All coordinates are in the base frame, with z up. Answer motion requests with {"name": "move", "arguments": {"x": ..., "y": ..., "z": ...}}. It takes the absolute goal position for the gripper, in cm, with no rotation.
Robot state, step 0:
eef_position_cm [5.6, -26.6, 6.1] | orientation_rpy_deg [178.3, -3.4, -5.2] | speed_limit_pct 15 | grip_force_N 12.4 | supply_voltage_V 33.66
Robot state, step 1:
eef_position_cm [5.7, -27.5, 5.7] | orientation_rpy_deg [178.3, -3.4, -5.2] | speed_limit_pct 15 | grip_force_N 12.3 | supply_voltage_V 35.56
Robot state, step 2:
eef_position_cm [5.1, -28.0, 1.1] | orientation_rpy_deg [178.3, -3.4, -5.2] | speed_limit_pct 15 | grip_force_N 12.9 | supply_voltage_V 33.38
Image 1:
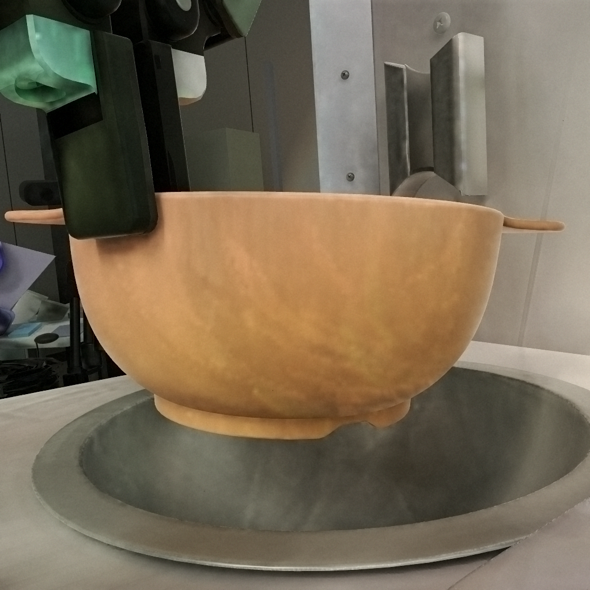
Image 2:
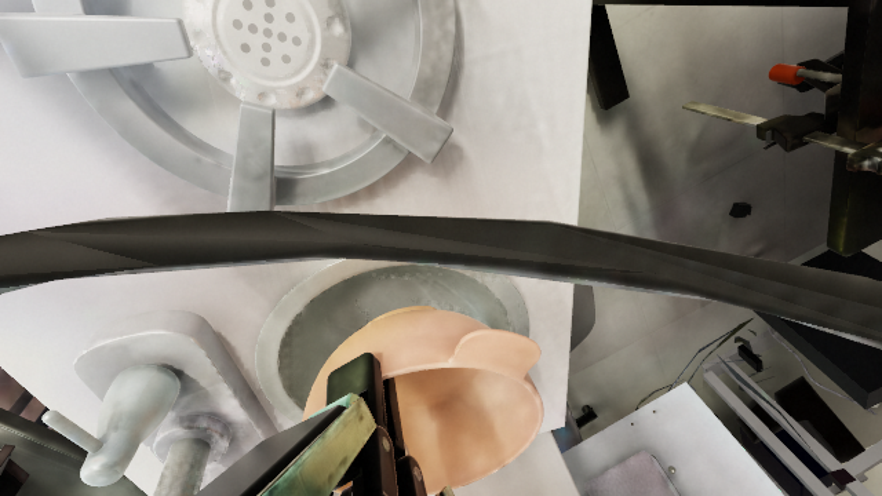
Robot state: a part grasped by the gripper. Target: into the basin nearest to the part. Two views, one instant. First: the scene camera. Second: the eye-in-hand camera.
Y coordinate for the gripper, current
-28.0 cm
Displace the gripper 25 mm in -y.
{"name": "move", "arguments": {"x": 5.1, "y": -30.5, "z": 1.1}}
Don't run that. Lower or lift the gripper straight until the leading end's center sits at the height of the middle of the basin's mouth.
{"name": "move", "arguments": {"x": 5.1, "y": -28.0, "z": 0.6}}
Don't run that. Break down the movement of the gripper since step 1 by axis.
[-0.6, -0.5, -4.6]
